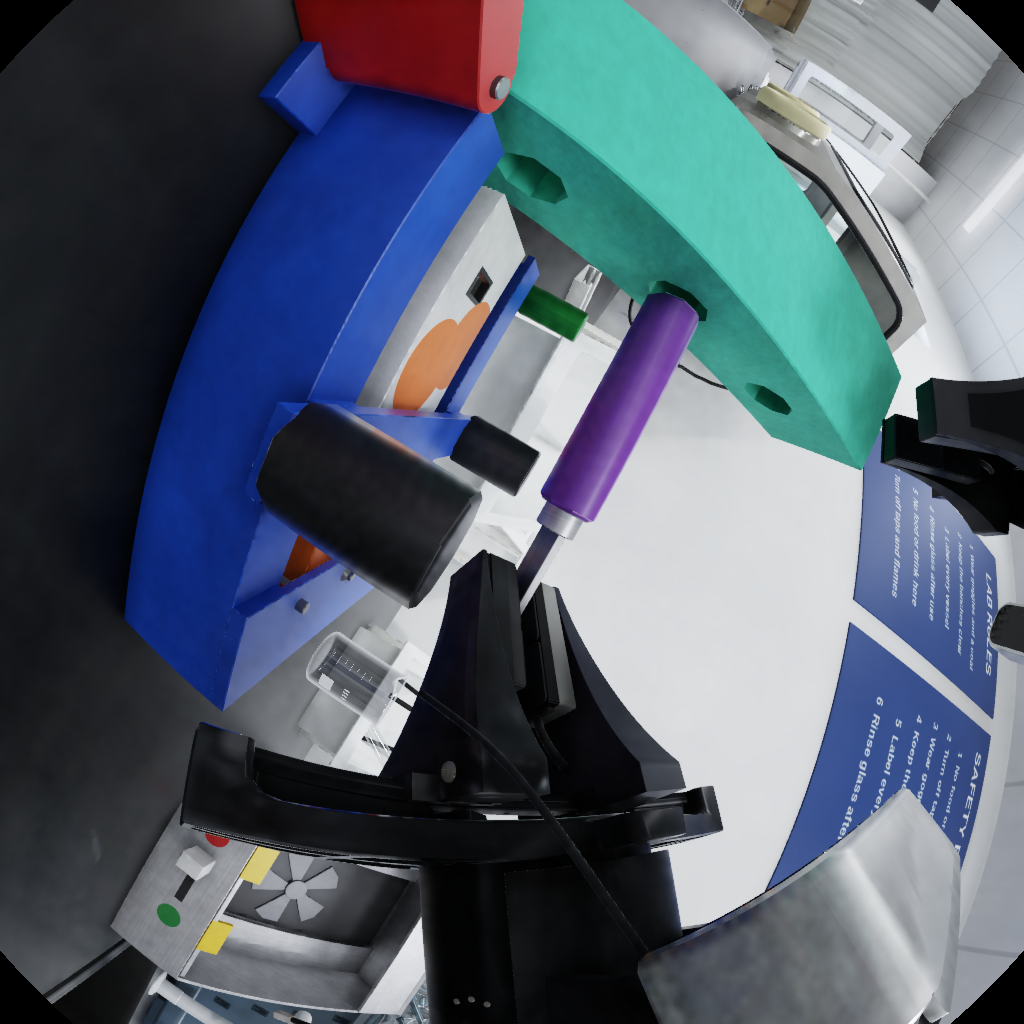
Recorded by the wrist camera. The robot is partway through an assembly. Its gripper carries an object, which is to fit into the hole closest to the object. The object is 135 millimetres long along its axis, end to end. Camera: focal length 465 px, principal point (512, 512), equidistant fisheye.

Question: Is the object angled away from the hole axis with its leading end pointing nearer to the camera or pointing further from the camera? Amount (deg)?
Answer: 3.5° further
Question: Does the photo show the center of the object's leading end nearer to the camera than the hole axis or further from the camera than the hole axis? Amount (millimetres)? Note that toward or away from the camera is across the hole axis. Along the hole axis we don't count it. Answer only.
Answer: 0.4 mm nearer
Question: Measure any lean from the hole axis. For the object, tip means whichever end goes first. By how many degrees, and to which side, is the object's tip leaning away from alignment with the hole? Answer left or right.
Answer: 2.1 degrees, left
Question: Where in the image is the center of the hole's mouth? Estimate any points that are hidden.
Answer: (677, 301)
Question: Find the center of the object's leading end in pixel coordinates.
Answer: (674, 306)
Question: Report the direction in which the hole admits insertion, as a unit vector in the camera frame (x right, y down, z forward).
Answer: [0.50, -0.85, -0.16]
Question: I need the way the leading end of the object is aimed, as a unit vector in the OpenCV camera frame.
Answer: [0.48, -0.87, -0.10]
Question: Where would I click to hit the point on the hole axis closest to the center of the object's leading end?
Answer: (674, 307)
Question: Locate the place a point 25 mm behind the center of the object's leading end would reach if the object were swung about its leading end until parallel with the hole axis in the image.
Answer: (639, 368)
